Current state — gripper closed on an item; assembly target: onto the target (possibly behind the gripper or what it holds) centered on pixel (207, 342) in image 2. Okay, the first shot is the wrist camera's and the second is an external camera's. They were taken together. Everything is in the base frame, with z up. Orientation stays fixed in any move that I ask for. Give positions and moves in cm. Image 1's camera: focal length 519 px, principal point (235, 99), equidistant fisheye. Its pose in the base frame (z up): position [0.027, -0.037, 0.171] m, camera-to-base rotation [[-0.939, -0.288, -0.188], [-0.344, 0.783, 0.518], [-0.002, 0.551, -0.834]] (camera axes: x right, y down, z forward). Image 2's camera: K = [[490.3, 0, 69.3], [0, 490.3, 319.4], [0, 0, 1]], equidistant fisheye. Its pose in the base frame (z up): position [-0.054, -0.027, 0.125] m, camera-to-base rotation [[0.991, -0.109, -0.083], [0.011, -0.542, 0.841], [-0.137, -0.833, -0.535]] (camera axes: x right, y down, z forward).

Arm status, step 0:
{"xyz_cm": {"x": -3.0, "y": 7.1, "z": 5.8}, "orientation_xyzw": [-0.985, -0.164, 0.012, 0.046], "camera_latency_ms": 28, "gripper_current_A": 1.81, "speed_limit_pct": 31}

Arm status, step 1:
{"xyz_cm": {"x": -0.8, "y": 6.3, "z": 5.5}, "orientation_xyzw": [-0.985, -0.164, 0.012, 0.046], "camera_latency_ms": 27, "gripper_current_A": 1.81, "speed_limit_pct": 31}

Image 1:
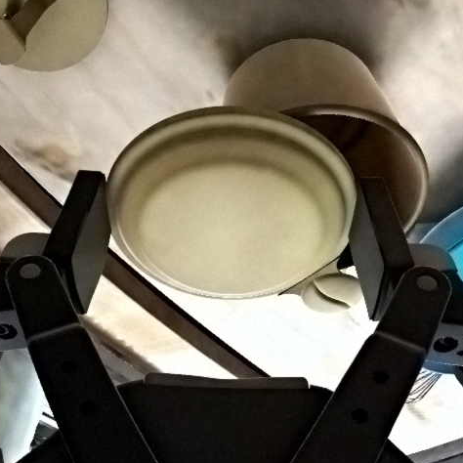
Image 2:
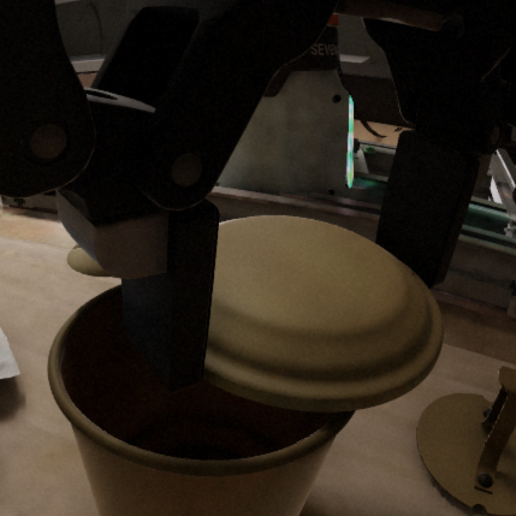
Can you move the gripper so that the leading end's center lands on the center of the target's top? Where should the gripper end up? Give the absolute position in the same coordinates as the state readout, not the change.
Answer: {"x": -3.2, "y": 5.4, "z": 5.1}

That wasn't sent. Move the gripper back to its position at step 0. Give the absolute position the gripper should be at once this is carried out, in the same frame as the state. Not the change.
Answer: {"x": -3.0, "y": 7.1, "z": 5.8}

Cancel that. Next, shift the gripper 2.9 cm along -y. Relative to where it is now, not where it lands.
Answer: {"x": 0.0, "y": -2.9, "z": 0.0}
